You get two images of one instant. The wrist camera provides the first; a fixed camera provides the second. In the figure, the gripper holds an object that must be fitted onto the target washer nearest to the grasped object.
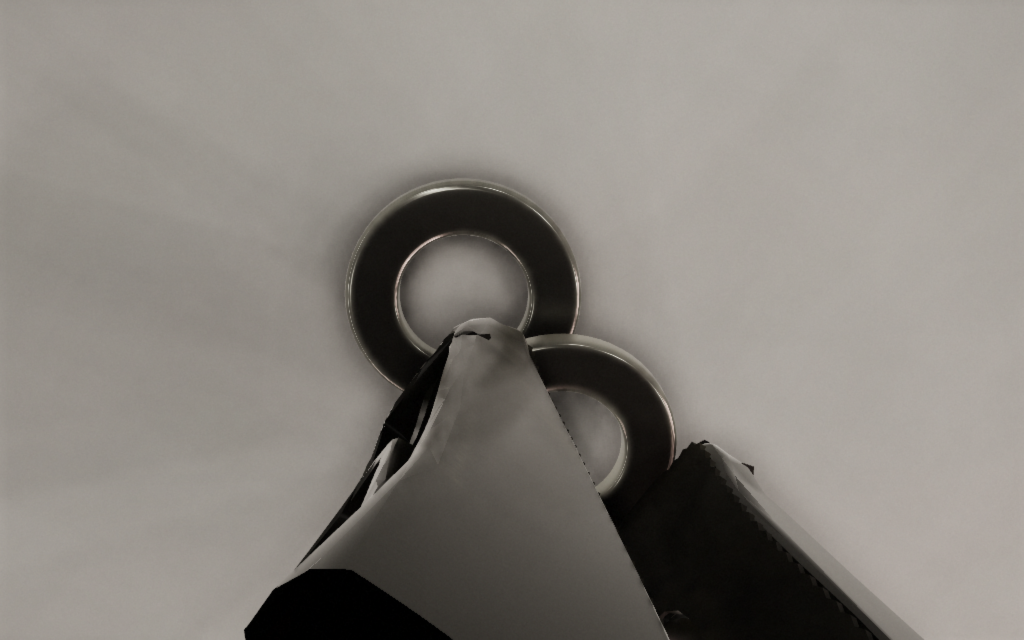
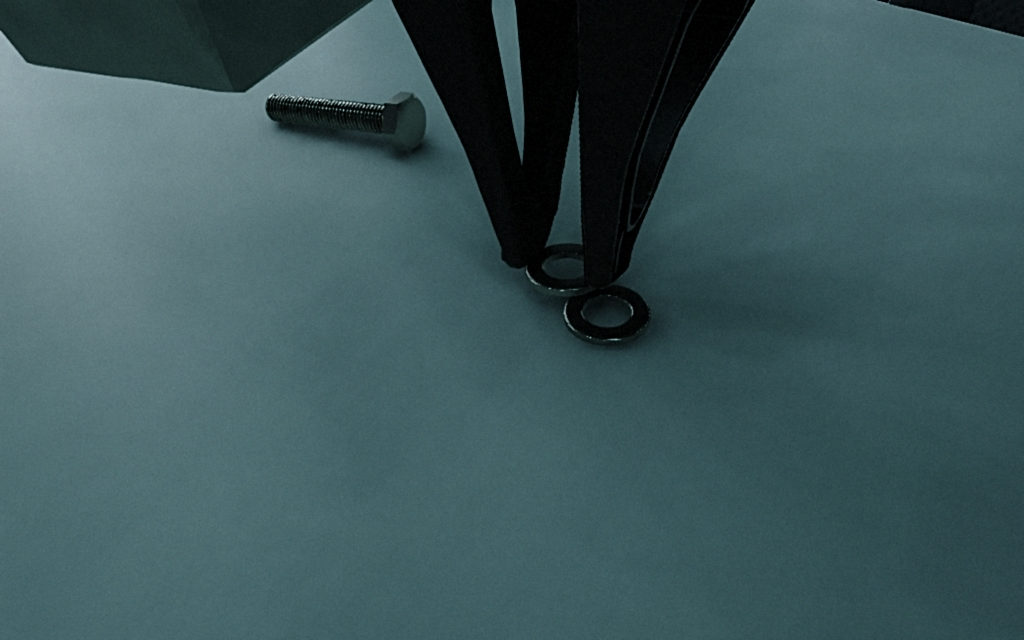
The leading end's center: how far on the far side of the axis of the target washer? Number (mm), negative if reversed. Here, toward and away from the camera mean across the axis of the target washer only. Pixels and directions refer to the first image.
12.4

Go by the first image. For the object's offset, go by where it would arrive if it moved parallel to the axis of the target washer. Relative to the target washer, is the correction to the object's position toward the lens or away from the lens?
Toward the lens

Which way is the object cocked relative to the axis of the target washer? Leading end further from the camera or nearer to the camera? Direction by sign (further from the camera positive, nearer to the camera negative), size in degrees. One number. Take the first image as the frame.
-3

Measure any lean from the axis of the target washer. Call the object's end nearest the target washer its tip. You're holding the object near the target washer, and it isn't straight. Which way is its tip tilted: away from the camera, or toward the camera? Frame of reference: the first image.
toward

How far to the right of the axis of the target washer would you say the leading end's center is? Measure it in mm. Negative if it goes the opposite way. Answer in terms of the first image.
6.0

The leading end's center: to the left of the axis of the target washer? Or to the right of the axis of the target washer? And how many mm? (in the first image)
right, 6.0 mm

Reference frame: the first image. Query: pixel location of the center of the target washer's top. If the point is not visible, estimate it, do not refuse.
[463, 301]

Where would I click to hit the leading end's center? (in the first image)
[556, 442]

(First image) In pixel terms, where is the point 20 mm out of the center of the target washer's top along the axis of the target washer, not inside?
[462, 392]

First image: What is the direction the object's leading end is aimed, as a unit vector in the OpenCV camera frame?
[-0.06, -0.34, 0.94]

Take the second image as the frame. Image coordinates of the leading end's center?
[566, 271]

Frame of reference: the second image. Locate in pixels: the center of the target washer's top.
[606, 310]

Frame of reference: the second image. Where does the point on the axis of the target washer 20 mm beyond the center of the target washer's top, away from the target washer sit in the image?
[610, 236]

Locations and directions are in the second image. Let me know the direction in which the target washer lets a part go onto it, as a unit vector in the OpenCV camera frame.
[0.06, 0.75, 0.66]

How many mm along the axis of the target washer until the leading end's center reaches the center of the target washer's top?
2.9 mm

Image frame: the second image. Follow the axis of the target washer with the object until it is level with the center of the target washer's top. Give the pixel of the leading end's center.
[566, 281]

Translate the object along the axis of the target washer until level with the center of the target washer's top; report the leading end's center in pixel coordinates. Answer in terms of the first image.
[553, 428]
